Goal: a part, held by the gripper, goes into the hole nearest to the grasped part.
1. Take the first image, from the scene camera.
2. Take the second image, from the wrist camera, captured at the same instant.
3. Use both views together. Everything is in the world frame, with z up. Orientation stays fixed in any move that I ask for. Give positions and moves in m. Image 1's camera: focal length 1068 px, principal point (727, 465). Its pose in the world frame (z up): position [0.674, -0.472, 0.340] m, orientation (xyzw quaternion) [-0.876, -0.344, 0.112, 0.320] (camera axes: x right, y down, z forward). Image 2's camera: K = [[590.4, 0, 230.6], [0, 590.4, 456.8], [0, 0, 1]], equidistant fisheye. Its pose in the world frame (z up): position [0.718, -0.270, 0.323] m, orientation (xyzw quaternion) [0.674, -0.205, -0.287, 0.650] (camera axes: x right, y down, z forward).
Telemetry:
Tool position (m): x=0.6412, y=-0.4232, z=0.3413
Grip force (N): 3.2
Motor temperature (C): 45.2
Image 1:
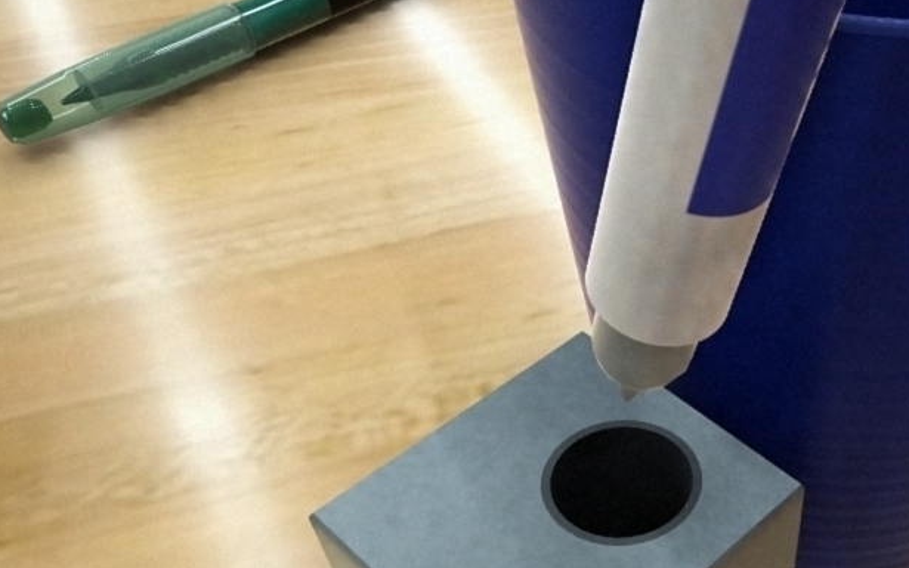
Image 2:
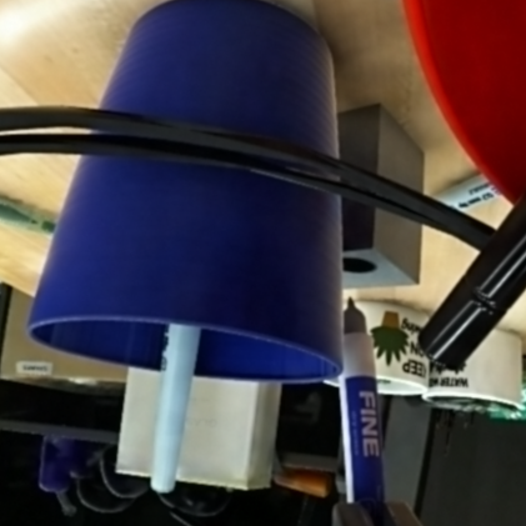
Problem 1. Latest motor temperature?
45.2 C

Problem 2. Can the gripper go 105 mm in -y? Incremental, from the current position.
x=0.0000, y=-0.1050, z=0.0000

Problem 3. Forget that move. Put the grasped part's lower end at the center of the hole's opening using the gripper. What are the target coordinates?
x=0.6408, y=-0.4242, z=0.3301
